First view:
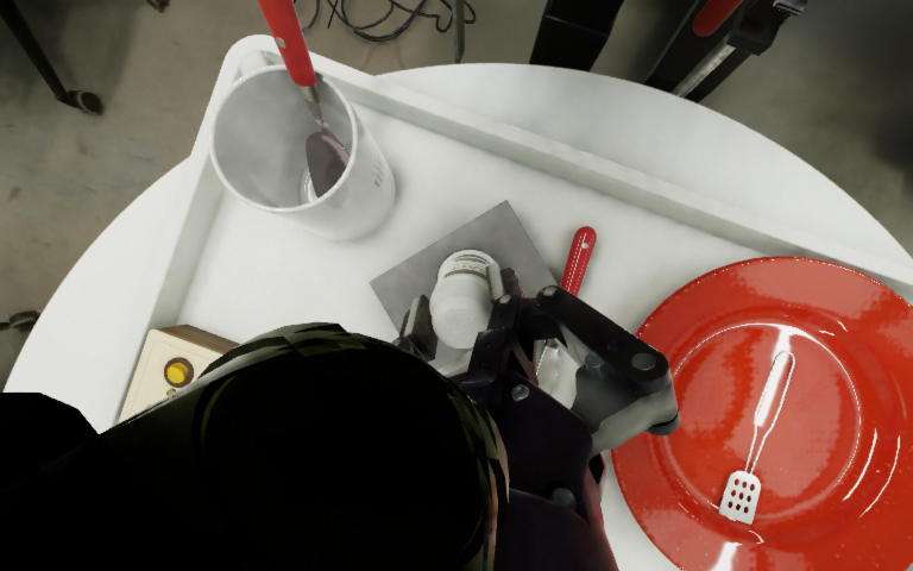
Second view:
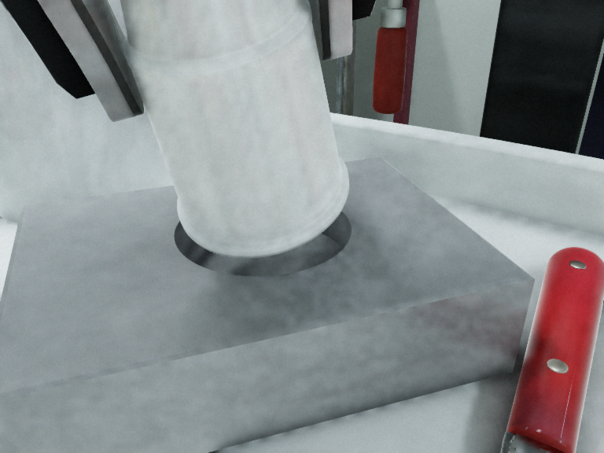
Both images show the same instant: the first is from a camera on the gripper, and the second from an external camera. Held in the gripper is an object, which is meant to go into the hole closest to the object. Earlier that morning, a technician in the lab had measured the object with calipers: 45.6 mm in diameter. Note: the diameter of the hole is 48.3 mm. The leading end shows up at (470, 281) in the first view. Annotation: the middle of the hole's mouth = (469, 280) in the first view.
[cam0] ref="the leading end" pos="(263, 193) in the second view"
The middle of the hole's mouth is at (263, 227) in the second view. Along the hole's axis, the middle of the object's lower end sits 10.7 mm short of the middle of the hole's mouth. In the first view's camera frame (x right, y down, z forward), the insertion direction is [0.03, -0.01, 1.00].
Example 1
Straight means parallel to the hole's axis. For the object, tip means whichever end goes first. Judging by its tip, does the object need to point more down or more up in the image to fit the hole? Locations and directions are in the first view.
down
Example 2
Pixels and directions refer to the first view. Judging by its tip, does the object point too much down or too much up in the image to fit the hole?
up
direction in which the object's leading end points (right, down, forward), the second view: [0.15, 0.68, 0.72]
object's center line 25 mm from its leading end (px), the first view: (467, 294)
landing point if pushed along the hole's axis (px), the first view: (469, 281)
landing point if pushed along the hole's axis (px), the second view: (265, 228)
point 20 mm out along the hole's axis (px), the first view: (469, 280)
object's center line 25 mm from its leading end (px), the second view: (241, 115)
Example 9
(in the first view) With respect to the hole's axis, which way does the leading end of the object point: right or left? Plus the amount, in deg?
5° right
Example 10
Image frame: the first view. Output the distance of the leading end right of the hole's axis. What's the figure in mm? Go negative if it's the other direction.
+0.6
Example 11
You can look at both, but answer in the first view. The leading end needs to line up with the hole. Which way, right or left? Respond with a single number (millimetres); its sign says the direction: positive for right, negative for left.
-0.6
